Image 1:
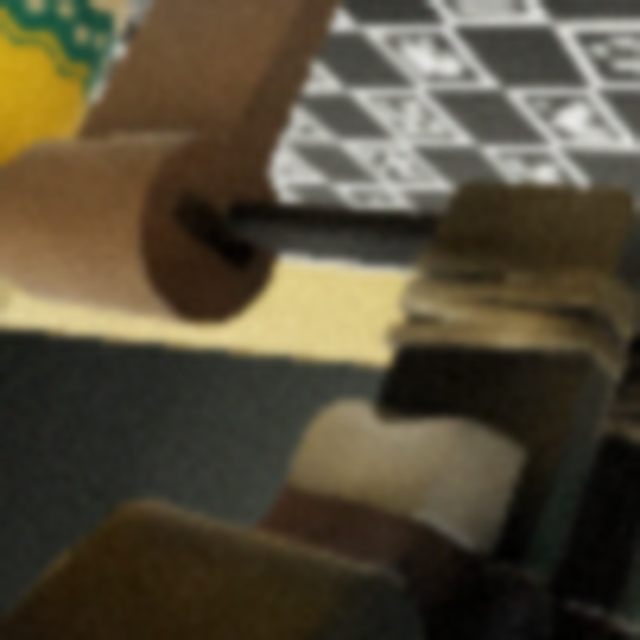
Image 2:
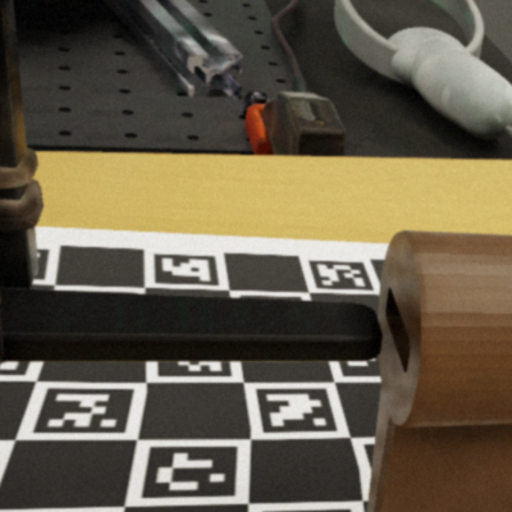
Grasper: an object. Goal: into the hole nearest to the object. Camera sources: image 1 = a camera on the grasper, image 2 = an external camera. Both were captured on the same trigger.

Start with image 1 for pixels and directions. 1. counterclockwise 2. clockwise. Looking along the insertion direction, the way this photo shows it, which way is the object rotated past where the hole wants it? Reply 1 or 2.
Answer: 1
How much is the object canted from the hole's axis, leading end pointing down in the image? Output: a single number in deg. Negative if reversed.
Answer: -1
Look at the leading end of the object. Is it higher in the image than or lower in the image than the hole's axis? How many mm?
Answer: 1 mm higher
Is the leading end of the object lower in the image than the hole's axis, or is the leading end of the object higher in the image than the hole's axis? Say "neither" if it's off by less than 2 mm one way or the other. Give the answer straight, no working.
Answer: neither
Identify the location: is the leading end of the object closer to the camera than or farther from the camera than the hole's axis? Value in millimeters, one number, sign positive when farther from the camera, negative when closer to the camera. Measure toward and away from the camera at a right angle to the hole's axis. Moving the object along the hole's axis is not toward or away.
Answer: 5
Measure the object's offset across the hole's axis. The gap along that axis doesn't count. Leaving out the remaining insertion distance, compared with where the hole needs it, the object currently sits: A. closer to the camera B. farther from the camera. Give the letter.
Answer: B
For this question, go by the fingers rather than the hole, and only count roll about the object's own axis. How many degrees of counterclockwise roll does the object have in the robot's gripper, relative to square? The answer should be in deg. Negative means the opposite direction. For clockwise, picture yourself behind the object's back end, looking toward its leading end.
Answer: 6
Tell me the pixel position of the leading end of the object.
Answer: [248, 227]
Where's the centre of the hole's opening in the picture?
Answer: [214, 230]
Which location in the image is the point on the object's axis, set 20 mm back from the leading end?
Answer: [353, 237]
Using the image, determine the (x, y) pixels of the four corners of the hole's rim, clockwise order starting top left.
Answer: [185, 186], [257, 242], [242, 273], [169, 218]
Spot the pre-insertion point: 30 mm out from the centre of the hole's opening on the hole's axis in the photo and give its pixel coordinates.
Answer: [377, 242]
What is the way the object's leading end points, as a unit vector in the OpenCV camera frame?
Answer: [-0.79, -0.10, 0.61]
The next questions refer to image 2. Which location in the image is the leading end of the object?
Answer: [379, 330]
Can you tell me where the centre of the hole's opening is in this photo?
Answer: [397, 328]
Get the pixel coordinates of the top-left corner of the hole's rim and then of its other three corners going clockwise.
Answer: [389, 283], [411, 344], [406, 376], [385, 314]
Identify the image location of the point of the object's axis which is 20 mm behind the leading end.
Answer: [226, 327]
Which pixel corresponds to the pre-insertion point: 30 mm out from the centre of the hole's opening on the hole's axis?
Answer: [154, 327]
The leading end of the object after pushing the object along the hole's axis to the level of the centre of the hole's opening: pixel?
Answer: [389, 330]
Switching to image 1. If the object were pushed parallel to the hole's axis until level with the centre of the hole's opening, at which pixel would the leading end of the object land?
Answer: [241, 226]
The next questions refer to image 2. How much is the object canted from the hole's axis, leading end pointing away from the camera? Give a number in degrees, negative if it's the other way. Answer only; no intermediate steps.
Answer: 0
